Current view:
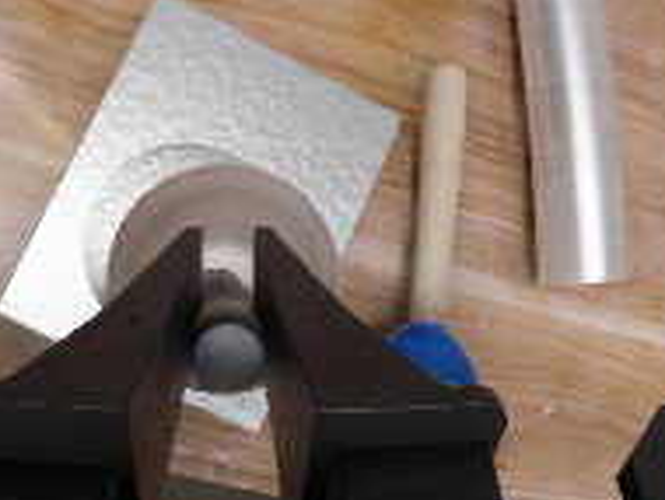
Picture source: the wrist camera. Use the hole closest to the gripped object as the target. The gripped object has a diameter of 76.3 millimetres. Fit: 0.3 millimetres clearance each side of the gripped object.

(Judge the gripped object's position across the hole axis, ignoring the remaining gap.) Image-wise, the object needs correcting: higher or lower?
Higher

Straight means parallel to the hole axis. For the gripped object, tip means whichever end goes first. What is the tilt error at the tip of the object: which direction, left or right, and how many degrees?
Right, 12°

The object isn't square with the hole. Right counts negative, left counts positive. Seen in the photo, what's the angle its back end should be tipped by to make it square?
-12°

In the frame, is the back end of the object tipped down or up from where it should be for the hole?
down

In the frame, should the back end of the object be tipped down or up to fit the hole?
up
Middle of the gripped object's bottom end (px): (223, 279)
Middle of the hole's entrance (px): (188, 247)
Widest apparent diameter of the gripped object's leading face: 234 px
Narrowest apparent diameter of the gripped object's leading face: 228 px
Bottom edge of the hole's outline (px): (188, 352)
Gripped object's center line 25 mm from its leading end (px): (224, 288)
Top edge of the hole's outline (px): (188, 142)
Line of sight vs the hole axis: 9°

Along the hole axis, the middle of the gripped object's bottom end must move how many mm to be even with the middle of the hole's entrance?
Unclear from nearly end-on: about 19 to 49 mm. A side view would help.
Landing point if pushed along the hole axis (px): (205, 275)
